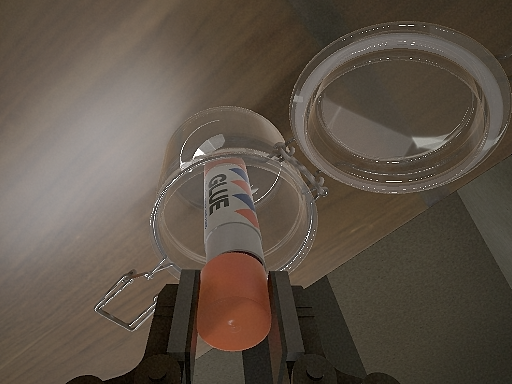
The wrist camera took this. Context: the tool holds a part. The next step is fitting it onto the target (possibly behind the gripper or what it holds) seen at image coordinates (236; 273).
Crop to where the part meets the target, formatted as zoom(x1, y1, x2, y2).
zoom(160, 210, 310, 360)
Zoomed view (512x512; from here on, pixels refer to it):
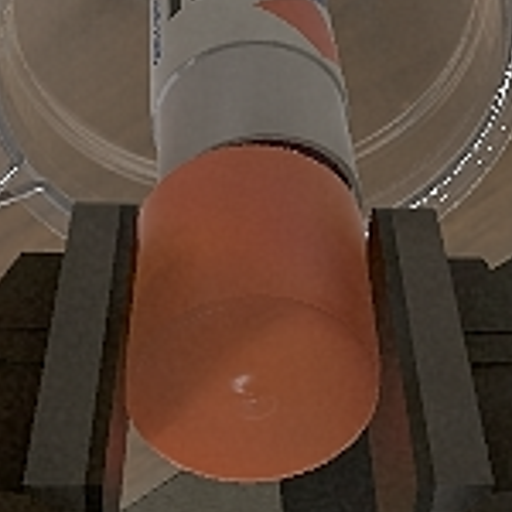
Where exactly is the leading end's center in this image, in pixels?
(250, 238)
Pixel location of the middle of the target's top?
(261, 215)
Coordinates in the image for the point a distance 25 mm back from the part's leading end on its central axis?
(253, 396)
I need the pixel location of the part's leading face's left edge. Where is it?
(136, 248)
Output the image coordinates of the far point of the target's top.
(269, 290)
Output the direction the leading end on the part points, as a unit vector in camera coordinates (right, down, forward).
[-0.06, -0.44, 0.89]
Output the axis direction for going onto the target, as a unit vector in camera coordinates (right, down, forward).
[-0.12, -0.49, 0.86]
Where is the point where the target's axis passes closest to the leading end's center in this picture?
(263, 237)
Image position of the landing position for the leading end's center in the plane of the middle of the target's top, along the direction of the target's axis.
(248, 216)
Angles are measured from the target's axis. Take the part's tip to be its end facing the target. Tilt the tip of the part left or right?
Left
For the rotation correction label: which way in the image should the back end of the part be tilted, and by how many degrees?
Right, 3°
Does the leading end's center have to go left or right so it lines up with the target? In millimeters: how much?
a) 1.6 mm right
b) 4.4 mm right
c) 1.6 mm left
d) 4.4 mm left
a
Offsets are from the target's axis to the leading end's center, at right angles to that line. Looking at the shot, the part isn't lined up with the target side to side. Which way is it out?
Left
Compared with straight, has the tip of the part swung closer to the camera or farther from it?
farther
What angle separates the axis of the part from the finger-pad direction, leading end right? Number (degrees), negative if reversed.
0
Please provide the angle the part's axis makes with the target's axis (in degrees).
5°
